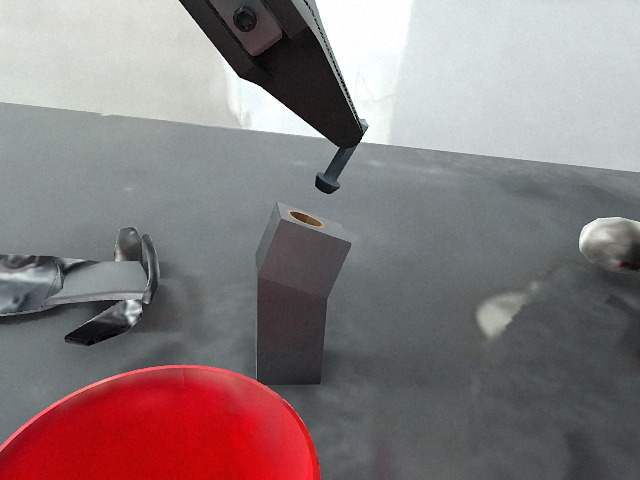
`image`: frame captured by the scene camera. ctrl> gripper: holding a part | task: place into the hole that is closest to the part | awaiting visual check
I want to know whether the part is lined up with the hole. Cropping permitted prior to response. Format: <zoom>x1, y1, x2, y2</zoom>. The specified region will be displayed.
<zoom>260, 90, 430, 260</zoom>
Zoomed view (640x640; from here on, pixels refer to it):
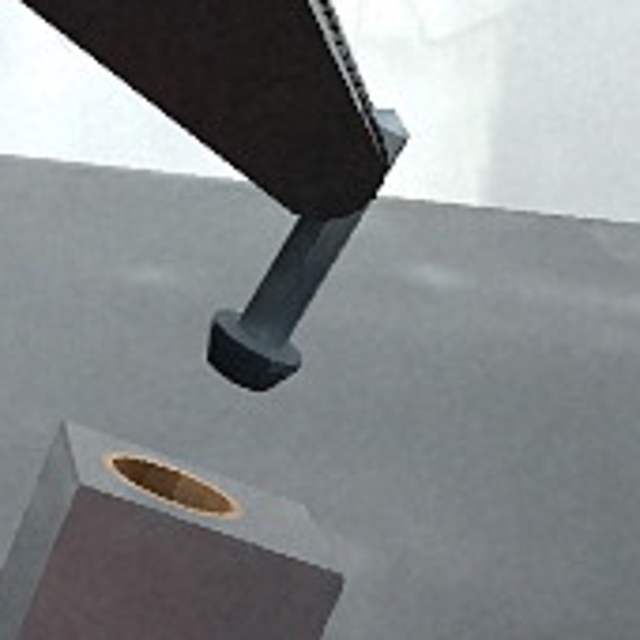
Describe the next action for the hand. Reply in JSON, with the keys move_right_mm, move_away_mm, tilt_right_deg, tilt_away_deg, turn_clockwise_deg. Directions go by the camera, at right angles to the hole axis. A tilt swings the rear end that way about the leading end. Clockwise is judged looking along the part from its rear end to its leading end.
{"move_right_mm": -1.2, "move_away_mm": -4.6, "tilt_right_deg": -7, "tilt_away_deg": 9, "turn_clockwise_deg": 0}
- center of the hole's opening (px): [173, 485]
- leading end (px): [234, 377]
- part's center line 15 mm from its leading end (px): [333, 210]
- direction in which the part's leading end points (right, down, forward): [-0.48, 0.78, 0.40]
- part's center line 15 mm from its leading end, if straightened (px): [312, 194]
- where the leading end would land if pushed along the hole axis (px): [192, 477]
